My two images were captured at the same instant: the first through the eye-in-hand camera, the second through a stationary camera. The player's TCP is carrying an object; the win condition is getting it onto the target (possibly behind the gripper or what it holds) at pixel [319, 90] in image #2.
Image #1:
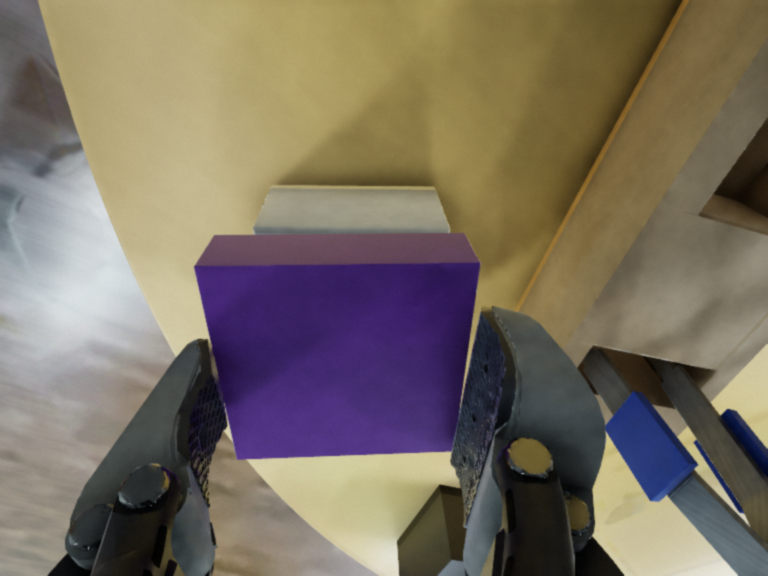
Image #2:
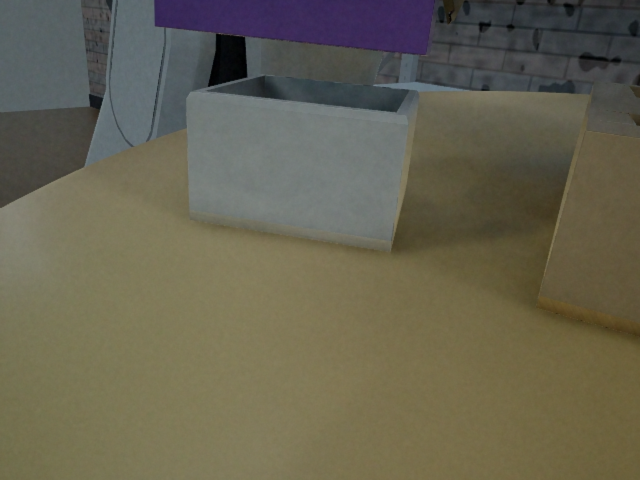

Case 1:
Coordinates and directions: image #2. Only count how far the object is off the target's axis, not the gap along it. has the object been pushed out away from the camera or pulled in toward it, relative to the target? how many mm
pushed out away from the camera, 1.4 mm
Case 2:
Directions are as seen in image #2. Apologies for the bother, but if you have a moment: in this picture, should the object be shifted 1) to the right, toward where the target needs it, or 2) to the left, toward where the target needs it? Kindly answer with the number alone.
1
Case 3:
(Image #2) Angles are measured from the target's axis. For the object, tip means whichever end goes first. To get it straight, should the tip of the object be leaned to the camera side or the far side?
Lean it 3° to the far side.
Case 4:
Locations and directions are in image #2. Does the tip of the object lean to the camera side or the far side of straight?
It leans to the camera side, by 3°.
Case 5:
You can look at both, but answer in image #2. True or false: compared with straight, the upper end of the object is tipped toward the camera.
False
